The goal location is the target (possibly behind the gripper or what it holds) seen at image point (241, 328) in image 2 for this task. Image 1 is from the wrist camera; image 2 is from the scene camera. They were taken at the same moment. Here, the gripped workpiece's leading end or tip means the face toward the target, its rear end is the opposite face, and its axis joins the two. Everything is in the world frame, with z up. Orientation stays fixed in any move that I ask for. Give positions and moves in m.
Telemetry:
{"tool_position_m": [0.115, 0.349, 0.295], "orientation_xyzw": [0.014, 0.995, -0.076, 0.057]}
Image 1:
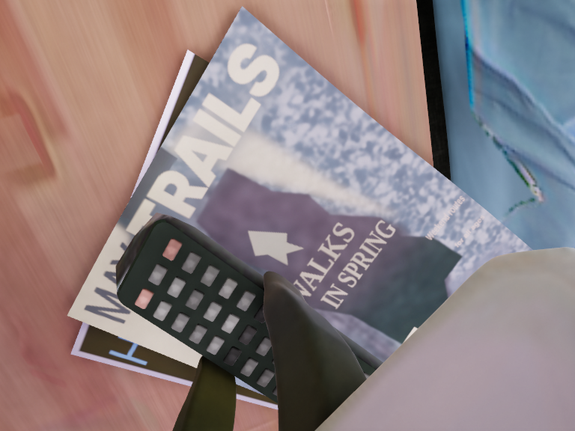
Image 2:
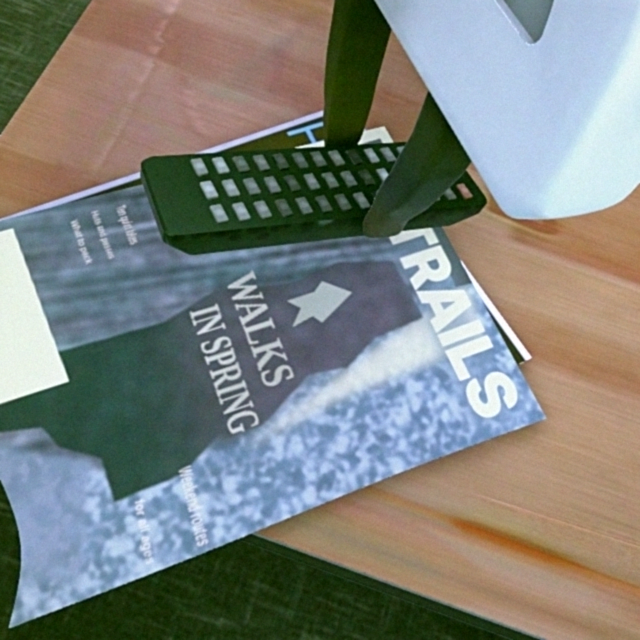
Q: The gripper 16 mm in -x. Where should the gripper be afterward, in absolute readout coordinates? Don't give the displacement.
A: [0.099, 0.349, 0.295]
